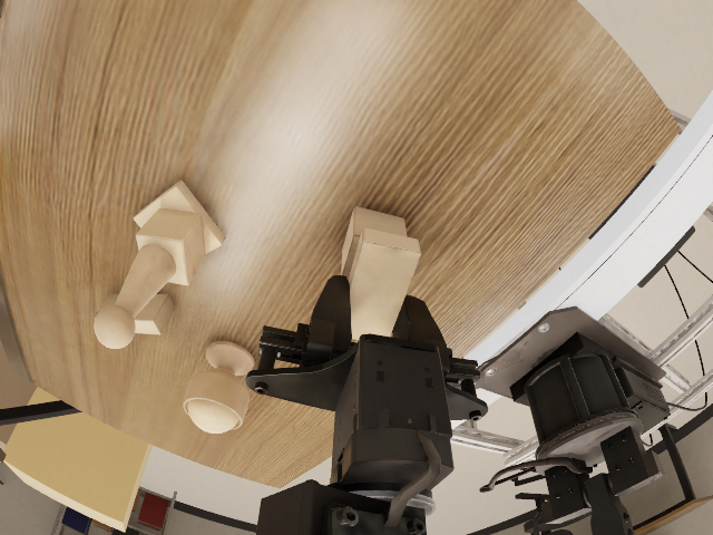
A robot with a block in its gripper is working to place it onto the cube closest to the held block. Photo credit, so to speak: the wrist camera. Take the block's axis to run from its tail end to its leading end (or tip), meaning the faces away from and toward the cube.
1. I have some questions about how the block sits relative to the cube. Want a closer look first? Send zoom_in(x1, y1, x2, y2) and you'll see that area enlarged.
zoom_in(280, 180, 450, 350)
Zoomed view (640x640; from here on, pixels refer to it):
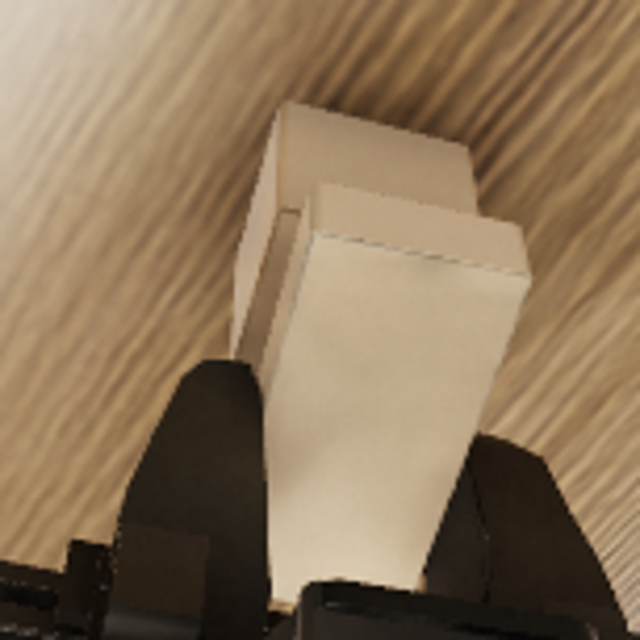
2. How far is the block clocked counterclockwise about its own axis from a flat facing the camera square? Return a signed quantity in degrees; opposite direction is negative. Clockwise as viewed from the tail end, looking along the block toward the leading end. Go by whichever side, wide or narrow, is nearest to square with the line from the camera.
-18
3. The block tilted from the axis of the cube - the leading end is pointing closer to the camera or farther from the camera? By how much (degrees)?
farther, 5°
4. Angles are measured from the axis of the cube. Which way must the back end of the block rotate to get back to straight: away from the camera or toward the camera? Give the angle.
Away from the camera, 5°
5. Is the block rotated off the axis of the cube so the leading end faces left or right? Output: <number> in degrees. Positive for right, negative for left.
-1
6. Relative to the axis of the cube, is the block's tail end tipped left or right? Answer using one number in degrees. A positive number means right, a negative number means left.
1
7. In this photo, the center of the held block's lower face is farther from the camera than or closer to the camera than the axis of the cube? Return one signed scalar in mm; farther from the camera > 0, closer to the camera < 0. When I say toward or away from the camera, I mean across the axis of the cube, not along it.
9.7
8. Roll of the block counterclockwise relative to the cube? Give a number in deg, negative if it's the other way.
1
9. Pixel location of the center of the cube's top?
[354, 319]
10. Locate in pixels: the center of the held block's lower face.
[358, 387]
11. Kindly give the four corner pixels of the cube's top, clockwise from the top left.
[277, 204], [490, 253], [422, 421], [226, 380]
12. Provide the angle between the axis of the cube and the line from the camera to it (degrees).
37°
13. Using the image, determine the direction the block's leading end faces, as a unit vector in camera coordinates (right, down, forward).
[0.01, -0.54, 0.84]
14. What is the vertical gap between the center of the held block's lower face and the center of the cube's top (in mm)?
3.2 mm
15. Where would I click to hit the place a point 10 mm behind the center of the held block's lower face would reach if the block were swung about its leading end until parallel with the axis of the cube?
[359, 435]
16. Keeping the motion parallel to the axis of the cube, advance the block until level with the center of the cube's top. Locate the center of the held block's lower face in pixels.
[358, 373]
